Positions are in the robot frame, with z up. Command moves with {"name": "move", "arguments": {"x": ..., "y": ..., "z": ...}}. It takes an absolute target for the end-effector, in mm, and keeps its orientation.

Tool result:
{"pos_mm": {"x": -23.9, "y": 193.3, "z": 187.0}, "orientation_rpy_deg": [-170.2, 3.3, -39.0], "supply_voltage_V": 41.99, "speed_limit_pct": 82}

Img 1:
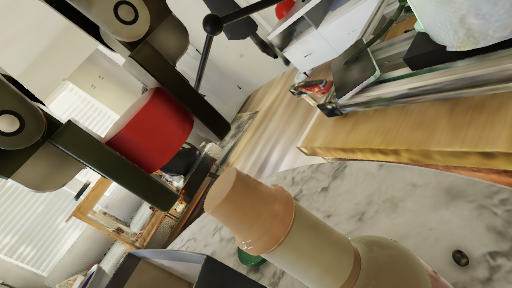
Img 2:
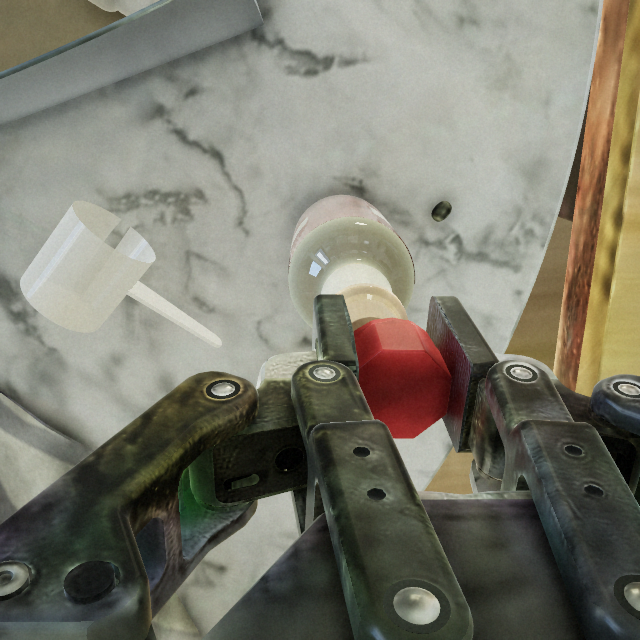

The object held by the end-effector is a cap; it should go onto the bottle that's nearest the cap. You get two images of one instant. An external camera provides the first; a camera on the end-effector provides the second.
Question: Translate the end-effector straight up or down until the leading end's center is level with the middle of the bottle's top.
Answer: {"name": "move", "arguments": {"x": -23.9, "y": 193.3, "z": 165.1}}
